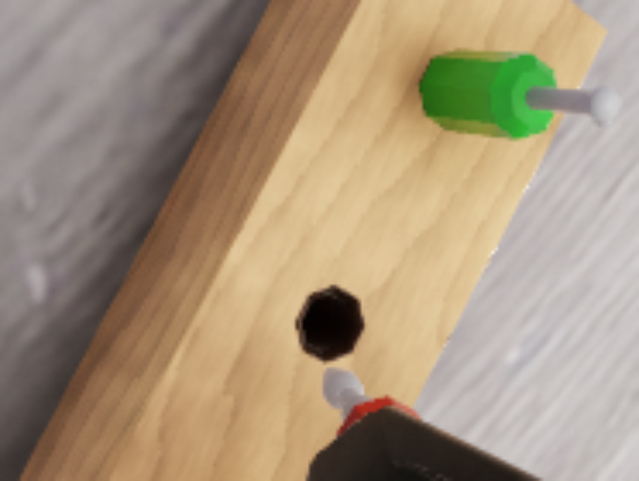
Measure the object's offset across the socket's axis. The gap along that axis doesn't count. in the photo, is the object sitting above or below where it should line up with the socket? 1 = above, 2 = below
2

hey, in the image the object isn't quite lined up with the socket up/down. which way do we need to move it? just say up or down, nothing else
up

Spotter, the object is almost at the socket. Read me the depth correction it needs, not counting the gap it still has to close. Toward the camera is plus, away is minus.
-2.1 mm

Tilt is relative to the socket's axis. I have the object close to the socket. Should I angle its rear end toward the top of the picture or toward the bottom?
Top

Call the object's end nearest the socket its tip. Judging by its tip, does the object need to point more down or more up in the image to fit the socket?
down

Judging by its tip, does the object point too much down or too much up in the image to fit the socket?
up
